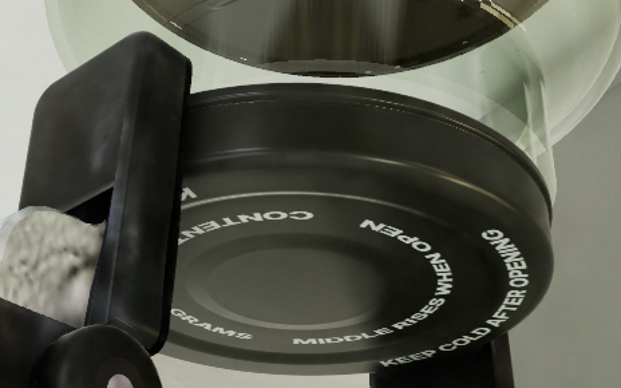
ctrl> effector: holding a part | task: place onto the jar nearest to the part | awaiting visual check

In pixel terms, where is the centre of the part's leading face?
[296, 224]

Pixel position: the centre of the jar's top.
[326, 201]

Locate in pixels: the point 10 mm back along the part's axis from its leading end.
[296, 291]

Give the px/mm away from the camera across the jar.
3.9

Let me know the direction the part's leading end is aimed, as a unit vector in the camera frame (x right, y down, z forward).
[0.05, -0.82, 0.57]

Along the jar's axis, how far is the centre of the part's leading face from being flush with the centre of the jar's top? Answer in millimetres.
2 mm

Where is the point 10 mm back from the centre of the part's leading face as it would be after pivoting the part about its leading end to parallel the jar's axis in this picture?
[293, 289]

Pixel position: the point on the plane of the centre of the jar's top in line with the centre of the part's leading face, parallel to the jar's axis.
[297, 211]

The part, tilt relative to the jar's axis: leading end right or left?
Left

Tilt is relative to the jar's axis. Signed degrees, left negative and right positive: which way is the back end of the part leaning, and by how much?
+2°

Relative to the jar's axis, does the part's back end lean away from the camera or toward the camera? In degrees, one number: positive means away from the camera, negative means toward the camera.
3

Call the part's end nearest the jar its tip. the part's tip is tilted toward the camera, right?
yes

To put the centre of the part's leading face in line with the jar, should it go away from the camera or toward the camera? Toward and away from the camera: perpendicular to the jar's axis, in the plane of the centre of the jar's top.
Toward
